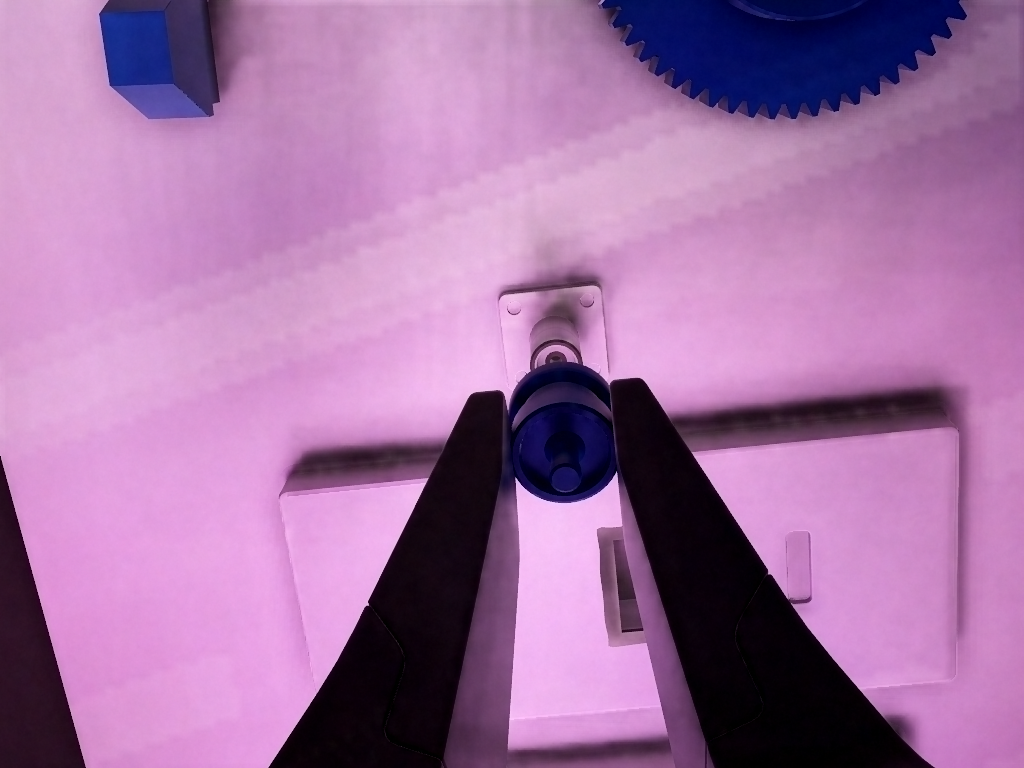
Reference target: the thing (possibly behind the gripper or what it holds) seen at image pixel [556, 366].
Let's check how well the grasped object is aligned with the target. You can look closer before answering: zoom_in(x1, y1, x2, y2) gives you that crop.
zoom_in(420, 300, 680, 560)
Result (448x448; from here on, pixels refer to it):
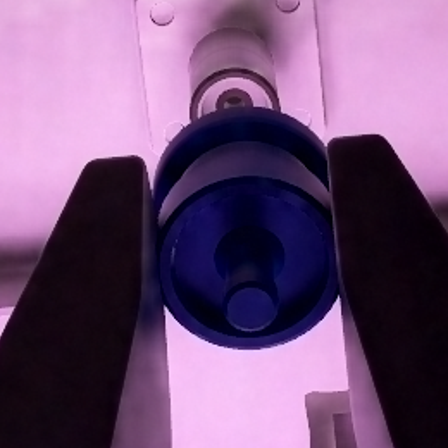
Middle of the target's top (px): (235, 113)
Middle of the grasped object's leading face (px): (245, 190)
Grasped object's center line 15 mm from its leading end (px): (249, 266)
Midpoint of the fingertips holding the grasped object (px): (230, 193)
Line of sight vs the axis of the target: 18°
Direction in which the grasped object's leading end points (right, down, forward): [0.02, -0.34, 0.94]
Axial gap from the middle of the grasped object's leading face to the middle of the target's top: 26.6 mm
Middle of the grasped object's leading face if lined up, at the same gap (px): (243, 215)
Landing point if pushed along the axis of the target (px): (237, 92)
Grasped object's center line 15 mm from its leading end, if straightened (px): (252, 261)
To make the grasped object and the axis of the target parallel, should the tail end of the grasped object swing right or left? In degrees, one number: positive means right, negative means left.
1
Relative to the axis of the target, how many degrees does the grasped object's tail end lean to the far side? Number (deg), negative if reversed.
1
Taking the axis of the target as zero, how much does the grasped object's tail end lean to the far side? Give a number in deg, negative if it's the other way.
1
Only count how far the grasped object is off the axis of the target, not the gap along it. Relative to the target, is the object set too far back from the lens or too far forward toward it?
Too far forward toward the lens, 2.1 mm.
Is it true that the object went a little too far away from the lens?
No
